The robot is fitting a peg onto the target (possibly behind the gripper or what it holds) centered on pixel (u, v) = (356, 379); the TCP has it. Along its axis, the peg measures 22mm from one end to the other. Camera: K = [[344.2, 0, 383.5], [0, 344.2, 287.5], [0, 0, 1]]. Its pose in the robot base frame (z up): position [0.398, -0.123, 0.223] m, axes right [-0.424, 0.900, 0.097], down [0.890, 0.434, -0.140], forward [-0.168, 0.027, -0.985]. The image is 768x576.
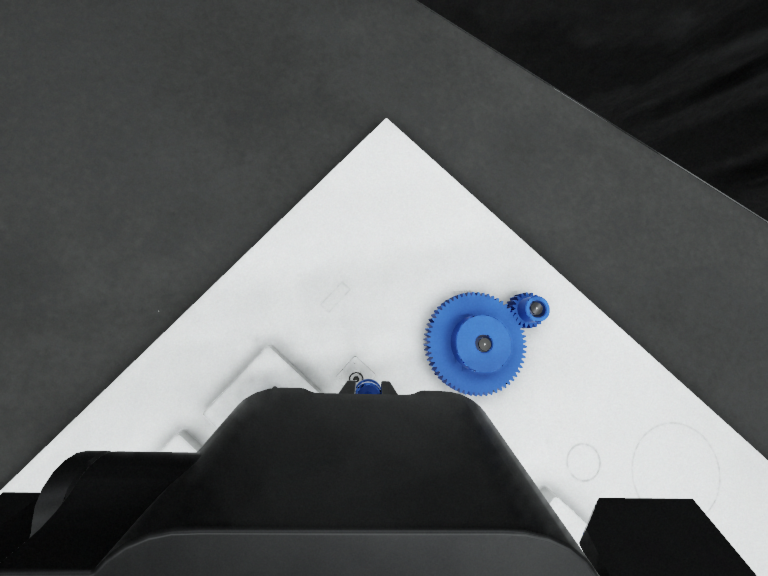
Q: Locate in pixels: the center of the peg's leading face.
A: (368,392)
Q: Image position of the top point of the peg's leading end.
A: (368,378)
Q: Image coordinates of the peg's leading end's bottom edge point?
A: (368,407)
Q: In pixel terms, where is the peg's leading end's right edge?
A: (382,392)
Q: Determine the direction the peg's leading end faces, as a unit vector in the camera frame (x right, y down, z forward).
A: [-0.04, 0.17, 0.99]
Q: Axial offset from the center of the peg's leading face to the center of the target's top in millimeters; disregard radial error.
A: Unclear from nearly end-on: about 7 to 28 mm. A side view would help.
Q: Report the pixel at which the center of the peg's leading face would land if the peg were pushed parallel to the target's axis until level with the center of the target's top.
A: (366,388)
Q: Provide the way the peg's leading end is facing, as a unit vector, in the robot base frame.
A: [0.00, 0.06, -1.00]
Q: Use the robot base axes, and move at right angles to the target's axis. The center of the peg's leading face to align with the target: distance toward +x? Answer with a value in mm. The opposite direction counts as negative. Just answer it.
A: -1.7
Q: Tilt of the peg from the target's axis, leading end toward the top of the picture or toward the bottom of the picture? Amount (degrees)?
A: Can't tell exactly from this view: probably between 13° up and 22° down. I'd look again from closer, or from another side.
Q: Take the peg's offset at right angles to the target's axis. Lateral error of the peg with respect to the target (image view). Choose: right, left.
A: Right
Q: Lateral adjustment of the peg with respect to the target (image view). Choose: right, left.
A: Left
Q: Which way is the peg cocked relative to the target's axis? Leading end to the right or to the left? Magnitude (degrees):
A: Unclear from this view: probably between 5° left and 31° right. A closer look or another angle would help.
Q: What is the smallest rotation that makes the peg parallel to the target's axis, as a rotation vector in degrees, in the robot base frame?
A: [-3, 0, 0]
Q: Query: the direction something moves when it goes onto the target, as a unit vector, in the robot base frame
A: [0.00, 0.00, -1.00]
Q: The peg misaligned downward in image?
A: Yes
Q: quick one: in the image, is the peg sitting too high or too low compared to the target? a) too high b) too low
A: b
